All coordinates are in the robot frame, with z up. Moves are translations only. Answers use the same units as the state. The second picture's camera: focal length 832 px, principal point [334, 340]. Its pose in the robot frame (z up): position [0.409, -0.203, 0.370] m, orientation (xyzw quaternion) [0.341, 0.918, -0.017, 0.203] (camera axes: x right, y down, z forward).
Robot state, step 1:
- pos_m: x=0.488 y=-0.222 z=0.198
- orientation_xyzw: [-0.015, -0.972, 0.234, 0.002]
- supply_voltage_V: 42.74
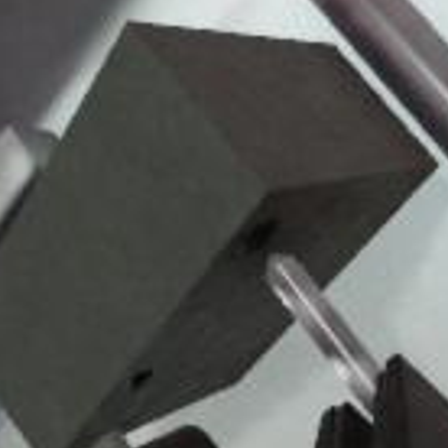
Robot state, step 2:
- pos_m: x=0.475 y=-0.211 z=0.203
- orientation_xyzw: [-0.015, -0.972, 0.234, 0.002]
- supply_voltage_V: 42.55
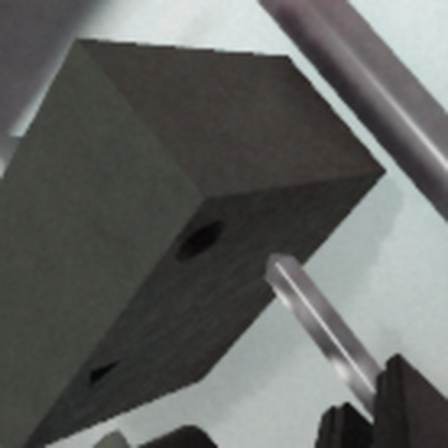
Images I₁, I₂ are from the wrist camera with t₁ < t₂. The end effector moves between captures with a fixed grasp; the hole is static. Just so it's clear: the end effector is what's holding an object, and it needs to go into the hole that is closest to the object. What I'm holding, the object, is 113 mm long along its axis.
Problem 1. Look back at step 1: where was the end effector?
x=0.488 y=-0.222 z=0.198

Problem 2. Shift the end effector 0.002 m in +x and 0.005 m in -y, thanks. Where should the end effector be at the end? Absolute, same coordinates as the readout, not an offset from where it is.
x=0.477 y=-0.216 z=0.203
